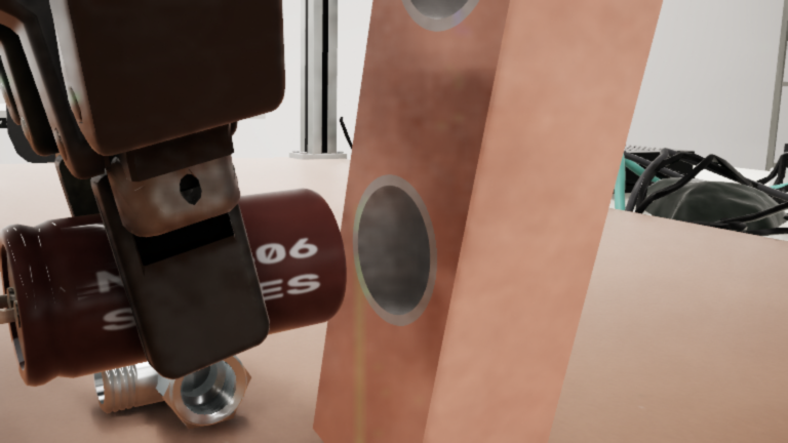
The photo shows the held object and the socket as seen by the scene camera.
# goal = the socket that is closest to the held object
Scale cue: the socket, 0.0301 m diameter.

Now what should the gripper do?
Swing the held object's back end 3.7° toward the top of the picture and 3.2° toward the viewer, pivoting on its leading end. Shift the held object 0.8 mm toward the bottom of the picture and 2.9 mm away from the viewer. Then guide it straight in.
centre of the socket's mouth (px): (391, 250)
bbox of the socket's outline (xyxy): [357, 185, 430, 314]
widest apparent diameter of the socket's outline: 130 px
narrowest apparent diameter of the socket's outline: 71 px
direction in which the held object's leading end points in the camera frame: [0.85, -0.14, 0.51]
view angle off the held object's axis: 65.4°
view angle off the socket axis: 56.8°
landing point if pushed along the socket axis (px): (398, 246)
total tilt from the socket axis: 4.9°
